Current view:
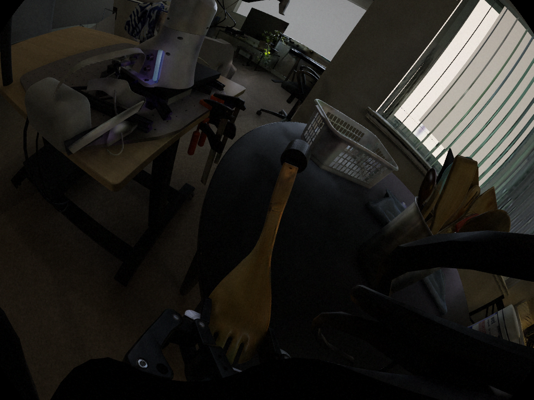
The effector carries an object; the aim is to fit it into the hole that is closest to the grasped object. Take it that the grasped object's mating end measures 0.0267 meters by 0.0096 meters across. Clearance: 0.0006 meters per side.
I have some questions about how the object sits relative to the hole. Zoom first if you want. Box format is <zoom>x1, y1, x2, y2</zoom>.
<zoom>250, 140, 350, 240</zoom>
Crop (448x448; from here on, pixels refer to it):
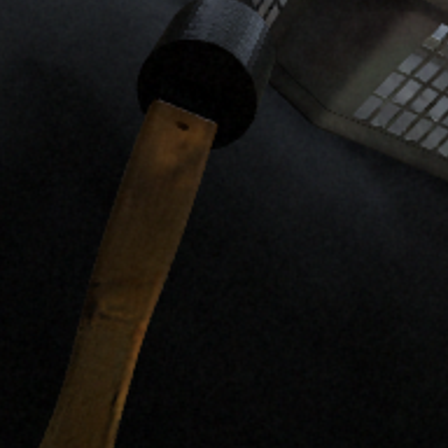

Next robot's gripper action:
Tilt the object's back end 4 degrees left, pivoting on its leading end. Move the object 1 mm right and 9 mm toward the camera. Then guide it straight in.
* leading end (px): (182, 117)
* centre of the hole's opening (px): (195, 96)
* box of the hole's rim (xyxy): [157, 70, 235, 122]
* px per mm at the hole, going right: 2.7
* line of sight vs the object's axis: 31 degrees
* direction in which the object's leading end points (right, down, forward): [0.25, -0.61, 0.75]
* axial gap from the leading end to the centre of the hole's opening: 3 mm
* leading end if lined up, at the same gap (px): (194, 100)
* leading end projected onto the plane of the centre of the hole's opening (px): (184, 113)
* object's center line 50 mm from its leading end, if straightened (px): (148, 185)
